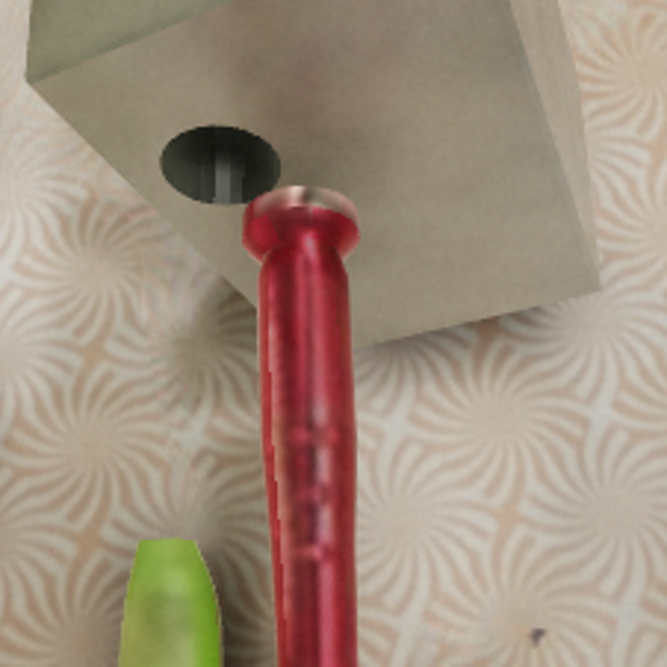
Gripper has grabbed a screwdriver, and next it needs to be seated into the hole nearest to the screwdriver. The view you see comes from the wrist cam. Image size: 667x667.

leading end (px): (299, 213)
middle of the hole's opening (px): (221, 167)
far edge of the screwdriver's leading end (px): (297, 244)
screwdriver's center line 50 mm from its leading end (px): (316, 644)
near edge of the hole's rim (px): (218, 125)
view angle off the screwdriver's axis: 57°
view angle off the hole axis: 52°
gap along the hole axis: 8.1 mm
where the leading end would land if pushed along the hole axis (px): (299, 153)
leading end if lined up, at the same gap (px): (220, 226)

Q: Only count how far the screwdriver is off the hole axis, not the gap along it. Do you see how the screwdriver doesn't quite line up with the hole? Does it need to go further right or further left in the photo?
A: It needs to go further left.

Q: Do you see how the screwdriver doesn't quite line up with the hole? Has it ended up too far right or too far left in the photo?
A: It's ended up too far right.

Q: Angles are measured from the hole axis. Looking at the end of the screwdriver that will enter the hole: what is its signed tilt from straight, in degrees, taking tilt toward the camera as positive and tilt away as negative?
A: 3°

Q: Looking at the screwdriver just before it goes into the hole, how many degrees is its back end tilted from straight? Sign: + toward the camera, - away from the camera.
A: -3°

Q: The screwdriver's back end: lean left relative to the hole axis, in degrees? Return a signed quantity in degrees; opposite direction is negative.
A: -2

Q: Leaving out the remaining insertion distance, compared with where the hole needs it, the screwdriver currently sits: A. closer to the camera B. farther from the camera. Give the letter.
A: A

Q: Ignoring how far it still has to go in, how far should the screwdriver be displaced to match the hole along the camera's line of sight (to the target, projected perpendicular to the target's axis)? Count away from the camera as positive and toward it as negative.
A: +2.9 mm
